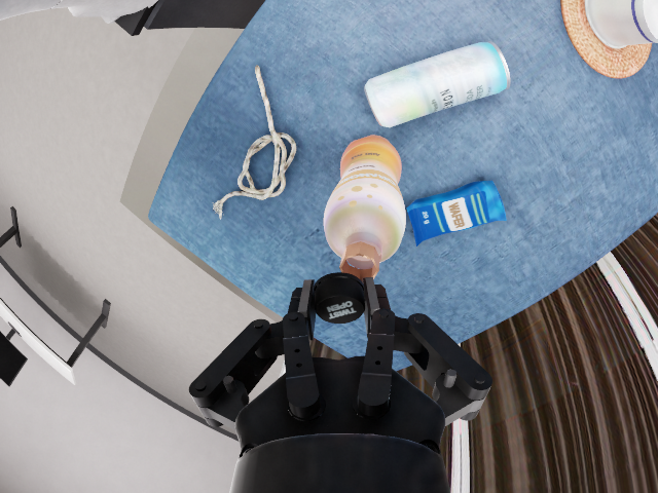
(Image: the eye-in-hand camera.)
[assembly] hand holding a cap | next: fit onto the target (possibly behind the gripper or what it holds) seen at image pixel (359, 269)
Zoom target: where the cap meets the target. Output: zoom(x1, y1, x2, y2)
zoom(270, 210, 400, 340)
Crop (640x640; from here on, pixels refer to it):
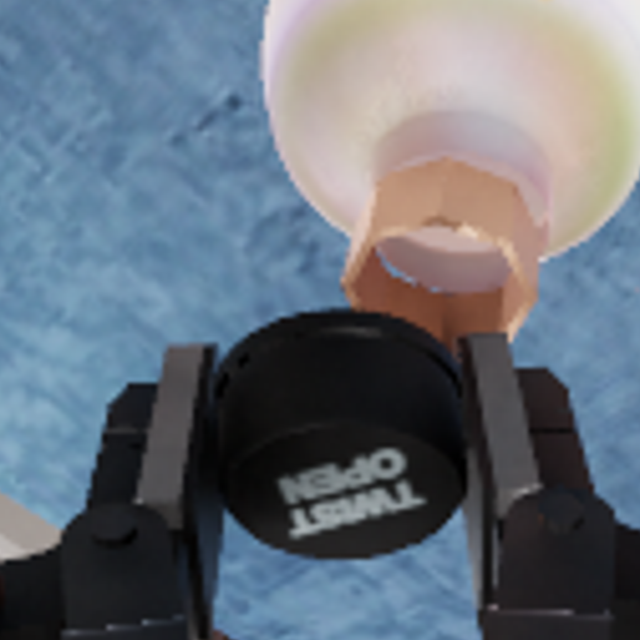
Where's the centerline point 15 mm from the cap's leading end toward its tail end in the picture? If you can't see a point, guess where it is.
[340, 484]
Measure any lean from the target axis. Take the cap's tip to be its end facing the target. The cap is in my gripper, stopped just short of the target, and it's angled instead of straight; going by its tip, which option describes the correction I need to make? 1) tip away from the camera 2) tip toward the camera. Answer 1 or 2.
1
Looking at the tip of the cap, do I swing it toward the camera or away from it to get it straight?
Away
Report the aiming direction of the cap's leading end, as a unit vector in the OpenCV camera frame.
[0.00, -0.67, 0.74]
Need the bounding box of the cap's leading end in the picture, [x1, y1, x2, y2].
[212, 308, 461, 467]
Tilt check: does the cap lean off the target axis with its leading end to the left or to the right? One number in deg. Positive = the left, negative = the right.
+11
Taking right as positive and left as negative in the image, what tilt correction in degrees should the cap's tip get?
11°
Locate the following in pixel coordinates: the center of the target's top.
[438, 293]
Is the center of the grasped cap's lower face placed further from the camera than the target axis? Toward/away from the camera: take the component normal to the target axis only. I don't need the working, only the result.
yes
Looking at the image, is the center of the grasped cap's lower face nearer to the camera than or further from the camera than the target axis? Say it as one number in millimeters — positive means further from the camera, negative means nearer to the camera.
+4
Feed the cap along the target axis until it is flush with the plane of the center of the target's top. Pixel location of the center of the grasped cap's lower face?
[358, 298]
